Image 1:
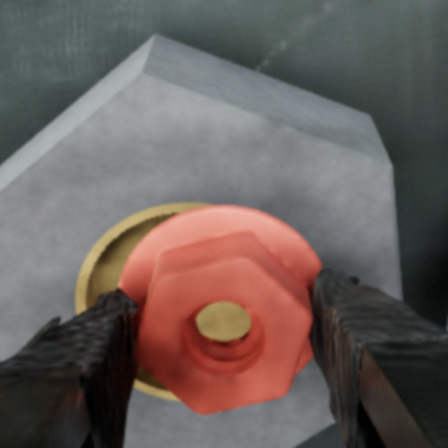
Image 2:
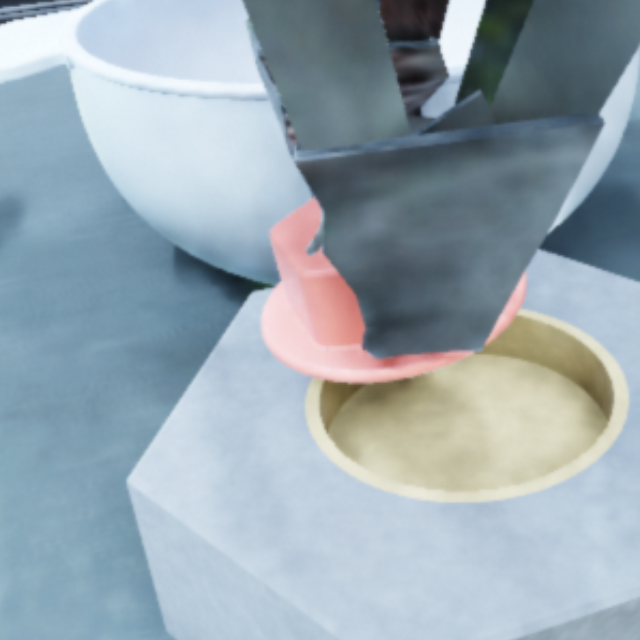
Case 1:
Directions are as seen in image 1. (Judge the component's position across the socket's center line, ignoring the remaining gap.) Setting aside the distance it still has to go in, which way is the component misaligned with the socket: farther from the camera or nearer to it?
Nearer
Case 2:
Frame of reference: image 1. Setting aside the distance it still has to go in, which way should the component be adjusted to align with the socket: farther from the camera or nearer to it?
Farther
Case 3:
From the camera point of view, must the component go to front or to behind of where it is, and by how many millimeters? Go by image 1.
To behind, 8 mm
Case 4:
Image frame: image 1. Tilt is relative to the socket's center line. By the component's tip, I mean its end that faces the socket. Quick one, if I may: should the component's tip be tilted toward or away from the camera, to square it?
Toward
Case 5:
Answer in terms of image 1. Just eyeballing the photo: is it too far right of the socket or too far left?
It's too far right.
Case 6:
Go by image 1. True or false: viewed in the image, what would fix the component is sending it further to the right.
False
